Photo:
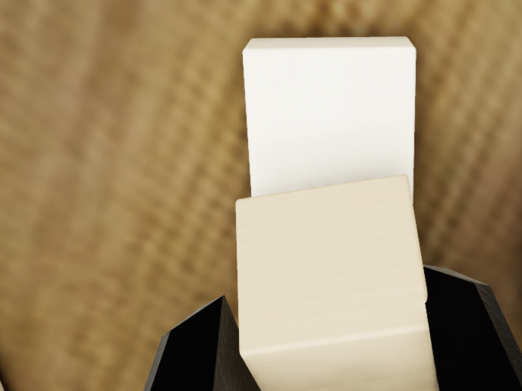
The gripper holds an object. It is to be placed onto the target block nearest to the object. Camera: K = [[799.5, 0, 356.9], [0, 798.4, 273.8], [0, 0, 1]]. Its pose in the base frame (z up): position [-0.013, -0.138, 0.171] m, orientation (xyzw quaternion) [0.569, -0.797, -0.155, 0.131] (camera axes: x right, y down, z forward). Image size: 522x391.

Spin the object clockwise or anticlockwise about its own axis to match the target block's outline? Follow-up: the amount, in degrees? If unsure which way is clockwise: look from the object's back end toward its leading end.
Clockwise, 8.6°

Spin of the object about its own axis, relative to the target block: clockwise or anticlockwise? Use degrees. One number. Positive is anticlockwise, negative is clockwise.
8.6

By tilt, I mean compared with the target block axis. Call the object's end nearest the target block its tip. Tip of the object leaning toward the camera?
Yes

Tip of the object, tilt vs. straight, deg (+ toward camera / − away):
35.4°
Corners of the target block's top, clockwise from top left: (240, 48), (417, 45), (410, 353), (260, 356)
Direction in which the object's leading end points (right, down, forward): [-0.10, -0.85, 0.51]

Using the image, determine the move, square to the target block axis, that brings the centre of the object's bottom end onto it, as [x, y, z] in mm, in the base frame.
[0.0, 0.0, 0.0]

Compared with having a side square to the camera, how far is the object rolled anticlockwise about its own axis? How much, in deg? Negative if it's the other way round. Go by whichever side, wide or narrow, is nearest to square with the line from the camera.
4.9

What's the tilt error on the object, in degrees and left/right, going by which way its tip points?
4.1° left

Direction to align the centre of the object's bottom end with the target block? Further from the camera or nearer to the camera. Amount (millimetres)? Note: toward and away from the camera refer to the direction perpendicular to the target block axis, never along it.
0 mm
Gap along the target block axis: 10 mm
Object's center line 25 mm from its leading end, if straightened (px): (333, 292)
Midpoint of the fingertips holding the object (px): (345, 335)
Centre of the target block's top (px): (332, 213)
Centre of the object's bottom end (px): (332, 232)

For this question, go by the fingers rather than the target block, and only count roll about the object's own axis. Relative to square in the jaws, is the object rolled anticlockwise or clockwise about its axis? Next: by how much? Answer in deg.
Clockwise, 1.4°
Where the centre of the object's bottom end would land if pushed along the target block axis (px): (332, 213)

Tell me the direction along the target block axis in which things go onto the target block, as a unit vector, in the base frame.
[0.00, 0.00, -1.00]
